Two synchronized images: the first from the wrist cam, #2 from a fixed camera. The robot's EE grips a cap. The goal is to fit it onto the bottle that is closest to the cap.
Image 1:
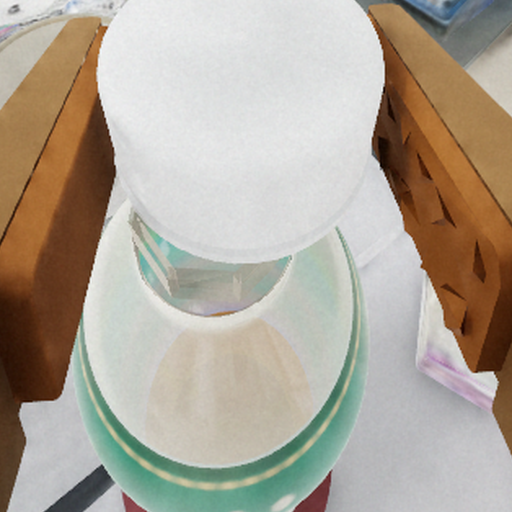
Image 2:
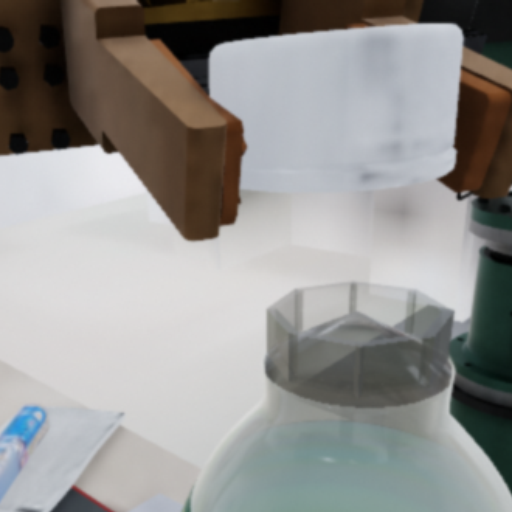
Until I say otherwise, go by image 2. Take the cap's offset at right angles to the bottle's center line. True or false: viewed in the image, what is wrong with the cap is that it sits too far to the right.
False
